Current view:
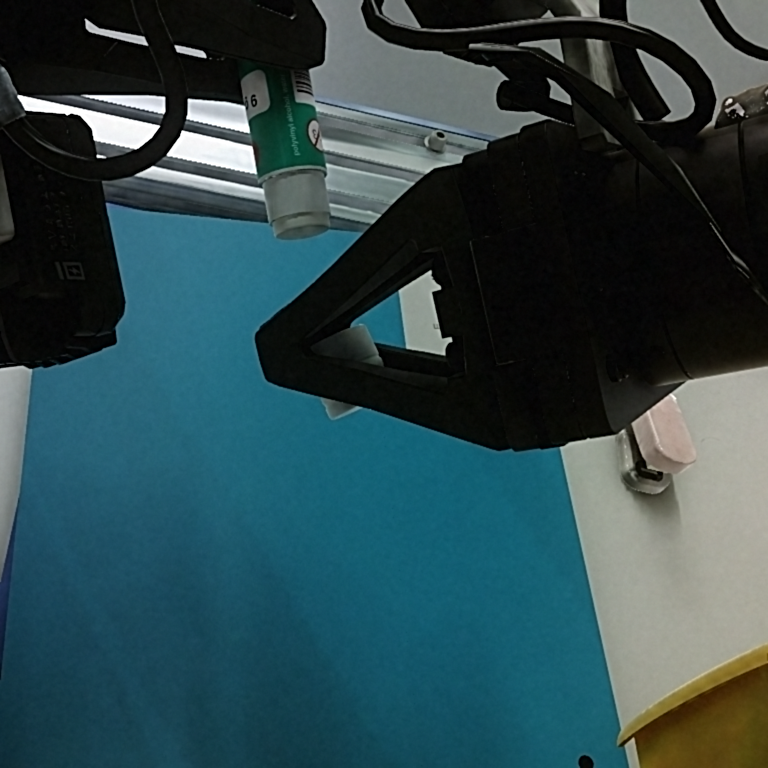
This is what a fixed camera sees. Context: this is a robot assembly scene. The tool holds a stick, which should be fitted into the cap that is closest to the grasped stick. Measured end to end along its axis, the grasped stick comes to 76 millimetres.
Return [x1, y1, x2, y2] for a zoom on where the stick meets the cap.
[50, 0, 520, 470]
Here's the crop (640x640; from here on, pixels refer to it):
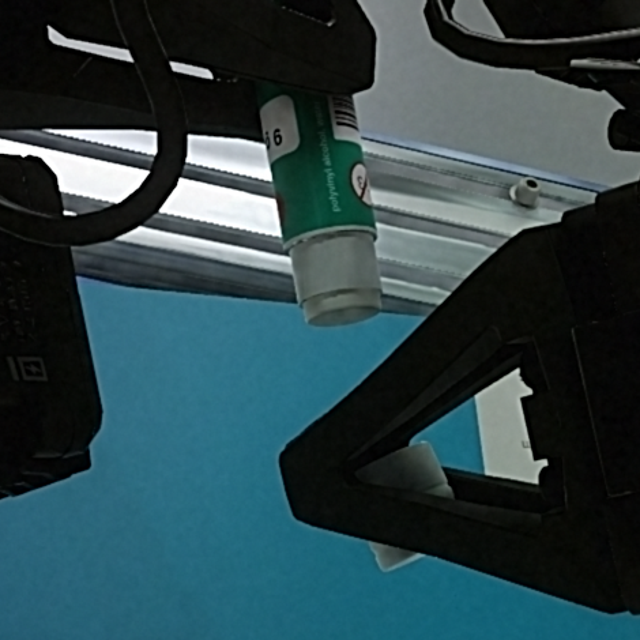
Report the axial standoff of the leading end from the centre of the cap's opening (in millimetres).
30 mm
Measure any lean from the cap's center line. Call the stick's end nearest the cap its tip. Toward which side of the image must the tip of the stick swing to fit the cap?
Right
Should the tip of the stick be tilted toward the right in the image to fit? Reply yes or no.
yes
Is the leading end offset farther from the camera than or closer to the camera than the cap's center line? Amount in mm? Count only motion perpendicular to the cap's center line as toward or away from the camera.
Unclear from this view: probably between 4 mm closer and 6 mm farther. A closer look or another angle would help.
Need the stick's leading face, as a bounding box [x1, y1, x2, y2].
[306, 307, 382, 328]
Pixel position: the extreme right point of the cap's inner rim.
(424, 443)
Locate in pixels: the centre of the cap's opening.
(384, 462)
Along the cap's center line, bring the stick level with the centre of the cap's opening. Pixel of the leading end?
(407, 451)
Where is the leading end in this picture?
(344, 318)
